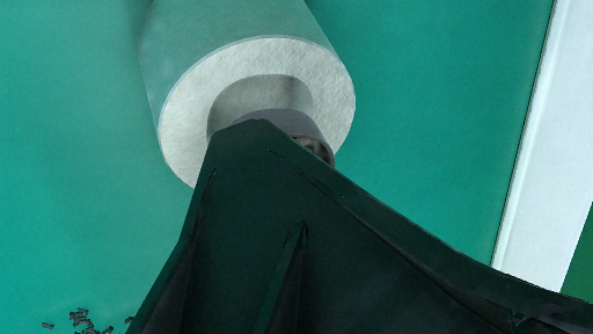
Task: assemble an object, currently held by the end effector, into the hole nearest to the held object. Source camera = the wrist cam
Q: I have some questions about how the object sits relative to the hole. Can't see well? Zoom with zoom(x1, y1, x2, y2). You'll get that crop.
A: zoom(140, 0, 390, 250)
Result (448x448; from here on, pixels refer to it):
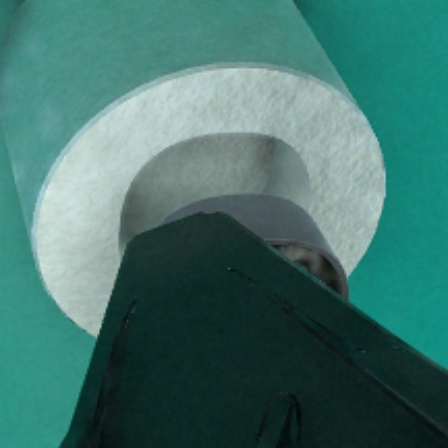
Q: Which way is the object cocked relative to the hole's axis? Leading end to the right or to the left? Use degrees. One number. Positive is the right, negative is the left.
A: 1
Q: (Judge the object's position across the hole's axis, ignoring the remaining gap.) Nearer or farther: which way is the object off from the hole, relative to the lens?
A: Nearer
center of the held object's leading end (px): (224, 277)
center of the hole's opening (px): (216, 224)
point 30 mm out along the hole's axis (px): (283, 385)
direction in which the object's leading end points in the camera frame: [-0.28, -0.65, 0.71]
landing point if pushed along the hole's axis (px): (201, 220)
